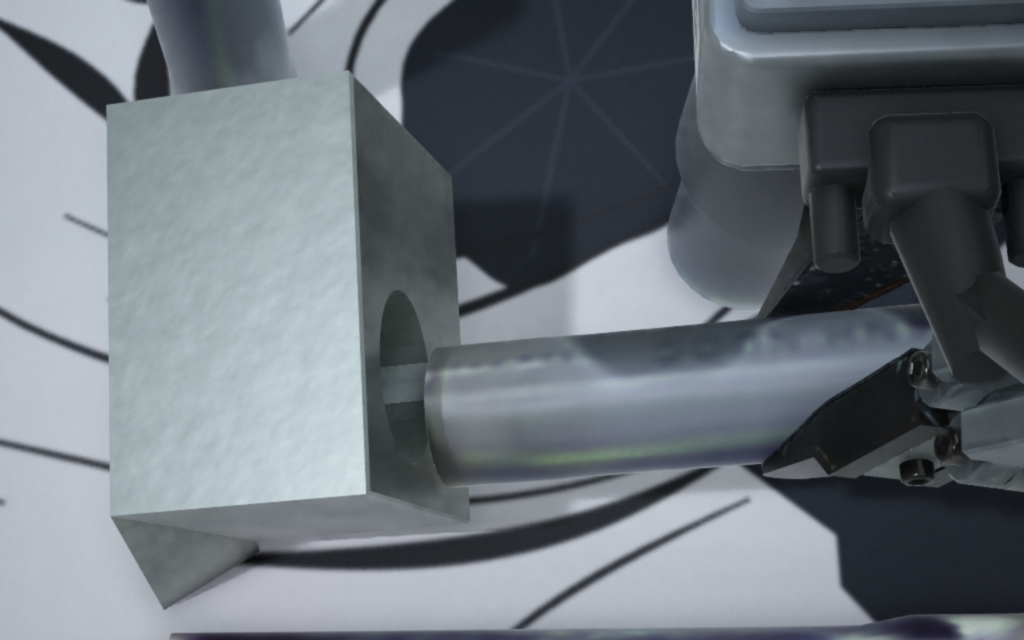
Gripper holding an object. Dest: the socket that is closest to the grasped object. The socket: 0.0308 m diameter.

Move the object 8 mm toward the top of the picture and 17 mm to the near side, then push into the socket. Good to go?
Yes. It's already straight, so go ahead.
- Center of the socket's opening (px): (406, 377)
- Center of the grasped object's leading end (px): (443, 417)
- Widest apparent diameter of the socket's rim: 175 px
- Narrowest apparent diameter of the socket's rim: 49 px
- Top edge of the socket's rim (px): (398, 289)
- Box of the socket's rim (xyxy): [379, 290, 431, 464]
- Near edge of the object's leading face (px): (424, 419)
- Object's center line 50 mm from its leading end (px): (711, 394)
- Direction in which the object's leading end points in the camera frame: [-0.97, 0.09, 0.21]
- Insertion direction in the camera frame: [-0.97, 0.10, 0.21]
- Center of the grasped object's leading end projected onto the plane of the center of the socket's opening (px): (436, 417)
